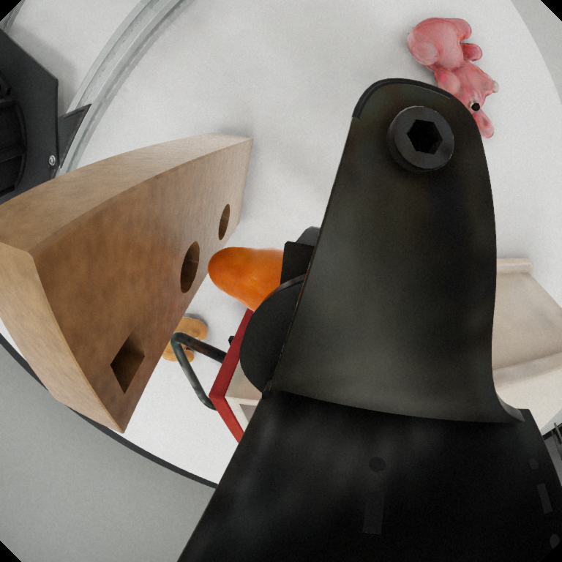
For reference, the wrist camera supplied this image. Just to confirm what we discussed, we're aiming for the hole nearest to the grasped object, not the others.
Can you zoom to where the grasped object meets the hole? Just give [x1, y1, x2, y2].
[160, 160, 320, 320]
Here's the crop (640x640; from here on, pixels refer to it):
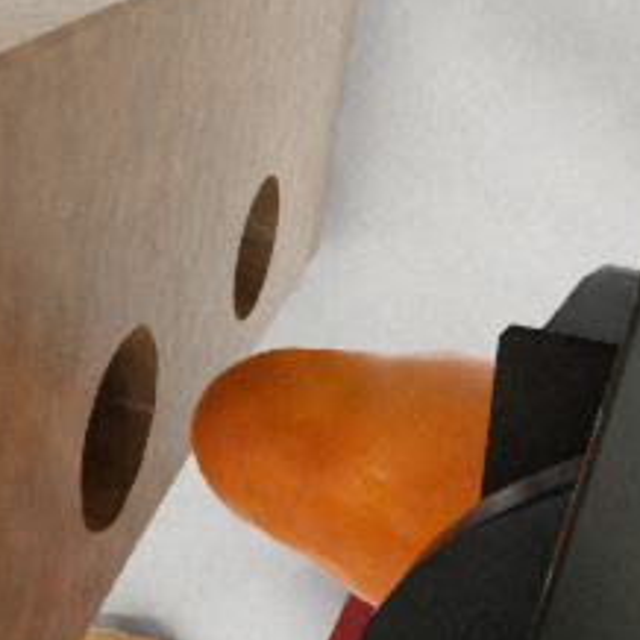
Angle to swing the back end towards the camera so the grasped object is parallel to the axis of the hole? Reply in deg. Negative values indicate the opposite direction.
-9
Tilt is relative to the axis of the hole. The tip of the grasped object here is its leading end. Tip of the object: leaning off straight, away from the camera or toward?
Away
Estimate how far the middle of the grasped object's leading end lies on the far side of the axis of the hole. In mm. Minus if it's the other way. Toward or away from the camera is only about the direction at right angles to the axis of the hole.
2
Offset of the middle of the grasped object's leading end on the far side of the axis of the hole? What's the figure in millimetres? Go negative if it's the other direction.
2
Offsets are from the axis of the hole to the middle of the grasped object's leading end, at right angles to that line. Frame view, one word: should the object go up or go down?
down
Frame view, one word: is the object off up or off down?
up
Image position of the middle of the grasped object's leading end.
(198, 412)
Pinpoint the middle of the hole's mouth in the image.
(120, 430)
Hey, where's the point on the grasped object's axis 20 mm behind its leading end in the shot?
(403, 479)
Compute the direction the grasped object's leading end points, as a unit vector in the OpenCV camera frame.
[-0.94, -0.31, 0.12]
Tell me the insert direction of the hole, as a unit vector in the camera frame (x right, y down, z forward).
[-0.97, -0.23, -0.03]
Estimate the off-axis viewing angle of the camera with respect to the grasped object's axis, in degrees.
67°
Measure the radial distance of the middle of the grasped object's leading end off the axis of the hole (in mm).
4 mm
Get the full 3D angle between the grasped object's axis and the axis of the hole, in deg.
10°
